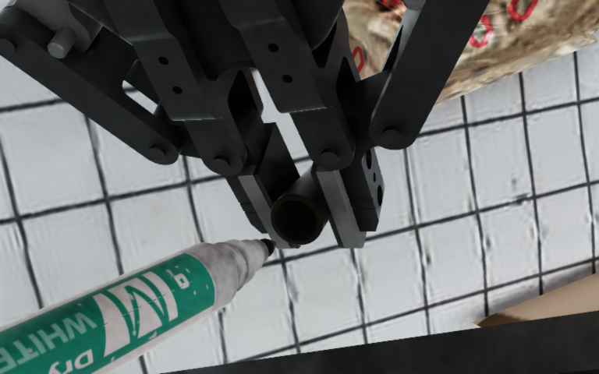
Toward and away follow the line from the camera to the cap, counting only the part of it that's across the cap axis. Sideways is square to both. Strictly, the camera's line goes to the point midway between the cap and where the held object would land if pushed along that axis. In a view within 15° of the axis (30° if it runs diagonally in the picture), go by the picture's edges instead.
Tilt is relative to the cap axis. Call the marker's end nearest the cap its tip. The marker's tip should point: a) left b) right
a
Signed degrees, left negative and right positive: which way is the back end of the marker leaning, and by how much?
-14.4°
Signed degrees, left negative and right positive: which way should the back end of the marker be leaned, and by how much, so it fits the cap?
+14.4°
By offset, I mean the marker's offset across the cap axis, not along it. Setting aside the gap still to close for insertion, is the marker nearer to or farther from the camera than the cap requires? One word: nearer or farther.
nearer
